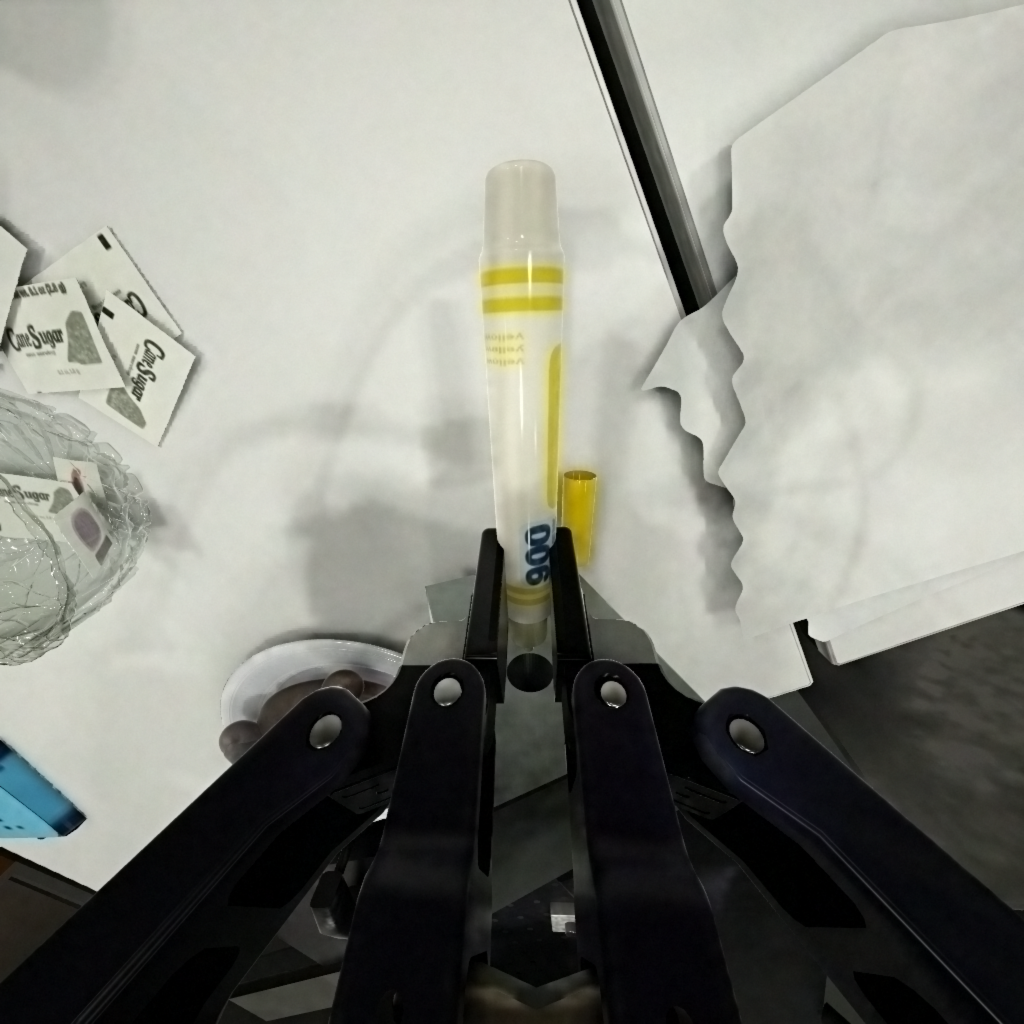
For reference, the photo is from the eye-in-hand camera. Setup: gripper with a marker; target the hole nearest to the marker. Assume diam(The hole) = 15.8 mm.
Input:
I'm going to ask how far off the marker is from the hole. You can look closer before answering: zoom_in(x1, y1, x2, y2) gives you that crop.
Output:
zoom_in(440, 530, 720, 810)
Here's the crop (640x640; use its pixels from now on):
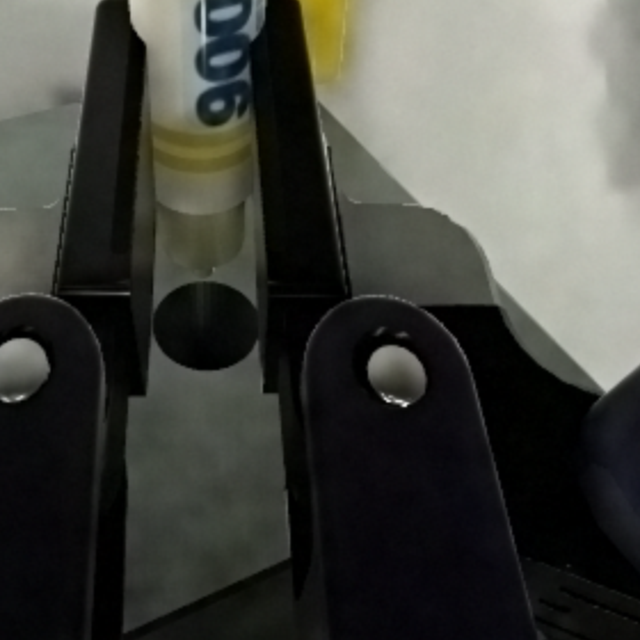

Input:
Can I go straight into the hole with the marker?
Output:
No. Tilt the marker's back end 5 degrees away from the camera, pivoting on its leading end. Shift the marker 2.2 mm away from the camera. Then push it straight in.

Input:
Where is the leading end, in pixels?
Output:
[202, 273]

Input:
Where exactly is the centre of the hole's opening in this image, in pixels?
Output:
[206, 323]

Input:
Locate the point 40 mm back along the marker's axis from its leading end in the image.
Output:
[197, 34]

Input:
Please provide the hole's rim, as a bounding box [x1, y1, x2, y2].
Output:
[152, 281, 259, 370]

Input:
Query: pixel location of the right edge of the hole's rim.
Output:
[259, 323]

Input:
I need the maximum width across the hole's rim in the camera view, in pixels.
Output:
107 px

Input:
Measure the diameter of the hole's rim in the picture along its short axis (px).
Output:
89 px

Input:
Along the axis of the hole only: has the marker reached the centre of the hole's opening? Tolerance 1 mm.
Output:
no

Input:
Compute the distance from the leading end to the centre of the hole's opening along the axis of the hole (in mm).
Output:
12.1 mm

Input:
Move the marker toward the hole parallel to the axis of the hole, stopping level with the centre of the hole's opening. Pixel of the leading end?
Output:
[203, 336]

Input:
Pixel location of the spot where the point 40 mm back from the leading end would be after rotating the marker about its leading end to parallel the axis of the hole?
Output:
[196, 19]

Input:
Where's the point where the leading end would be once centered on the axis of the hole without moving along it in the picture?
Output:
[204, 261]
